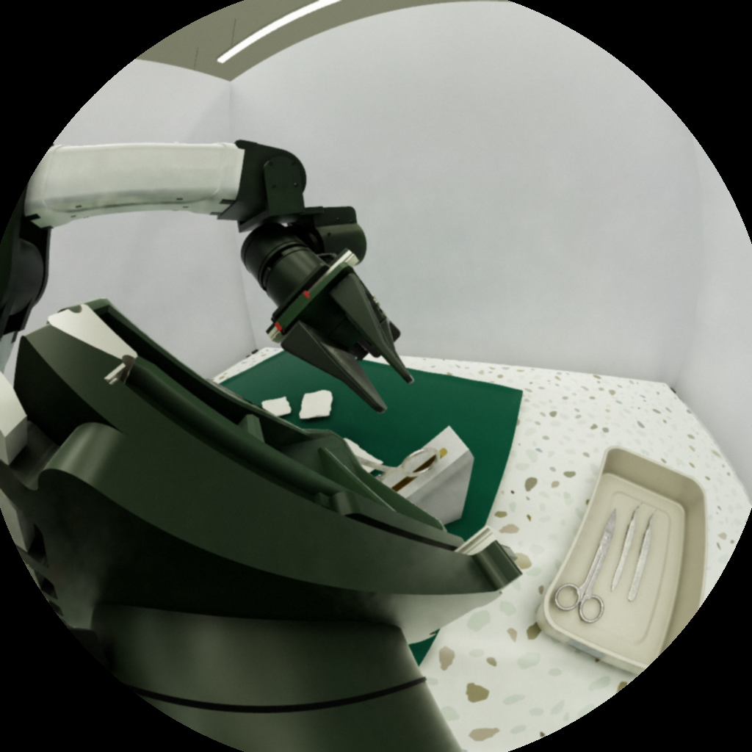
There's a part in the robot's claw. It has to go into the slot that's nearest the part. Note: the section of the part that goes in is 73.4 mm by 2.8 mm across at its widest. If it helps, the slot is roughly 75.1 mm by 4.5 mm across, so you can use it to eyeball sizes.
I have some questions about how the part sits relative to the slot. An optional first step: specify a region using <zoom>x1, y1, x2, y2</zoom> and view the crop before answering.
<zoom>330, 390, 500, 560</zoom>
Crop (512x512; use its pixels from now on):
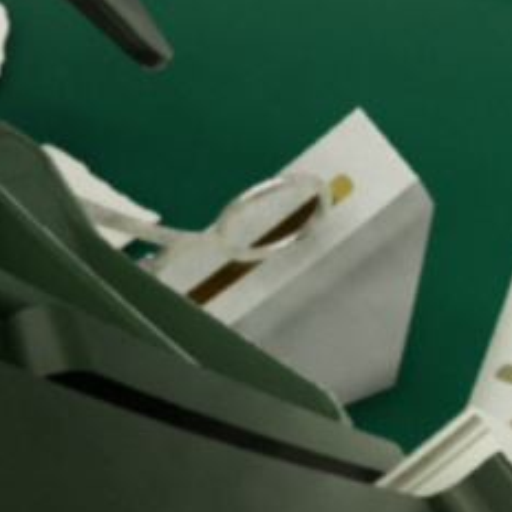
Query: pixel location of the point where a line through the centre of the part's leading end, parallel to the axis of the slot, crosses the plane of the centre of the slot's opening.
[224, 302]
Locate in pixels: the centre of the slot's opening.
[202, 293]
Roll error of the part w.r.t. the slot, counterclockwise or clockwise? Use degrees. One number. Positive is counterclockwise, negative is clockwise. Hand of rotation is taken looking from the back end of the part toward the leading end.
1
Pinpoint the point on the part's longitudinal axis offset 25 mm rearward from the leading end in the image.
[159, 274]
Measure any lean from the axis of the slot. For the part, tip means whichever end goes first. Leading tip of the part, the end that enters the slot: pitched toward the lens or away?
Toward the lens
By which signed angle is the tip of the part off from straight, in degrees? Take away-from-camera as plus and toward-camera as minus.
-14°
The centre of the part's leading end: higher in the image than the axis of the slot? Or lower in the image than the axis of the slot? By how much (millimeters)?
lower, 1.5 mm
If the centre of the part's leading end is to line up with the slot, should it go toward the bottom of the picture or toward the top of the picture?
up
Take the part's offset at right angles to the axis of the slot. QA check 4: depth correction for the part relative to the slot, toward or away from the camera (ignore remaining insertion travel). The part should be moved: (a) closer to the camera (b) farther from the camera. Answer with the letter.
b
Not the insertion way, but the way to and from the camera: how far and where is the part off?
5.6 mm too close to the camera
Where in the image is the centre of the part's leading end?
[222, 302]
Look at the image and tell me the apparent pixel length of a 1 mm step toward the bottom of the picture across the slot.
4.3
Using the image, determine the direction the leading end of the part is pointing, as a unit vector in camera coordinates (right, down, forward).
[0.58, 0.53, 0.61]
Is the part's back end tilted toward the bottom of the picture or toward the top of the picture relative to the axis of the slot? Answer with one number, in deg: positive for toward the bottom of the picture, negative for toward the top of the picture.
-9
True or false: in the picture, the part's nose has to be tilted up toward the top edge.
True
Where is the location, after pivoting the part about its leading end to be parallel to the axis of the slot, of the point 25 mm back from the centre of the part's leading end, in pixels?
[181, 297]
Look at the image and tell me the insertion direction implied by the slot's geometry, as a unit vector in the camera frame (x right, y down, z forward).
[0.41, 0.41, 0.81]
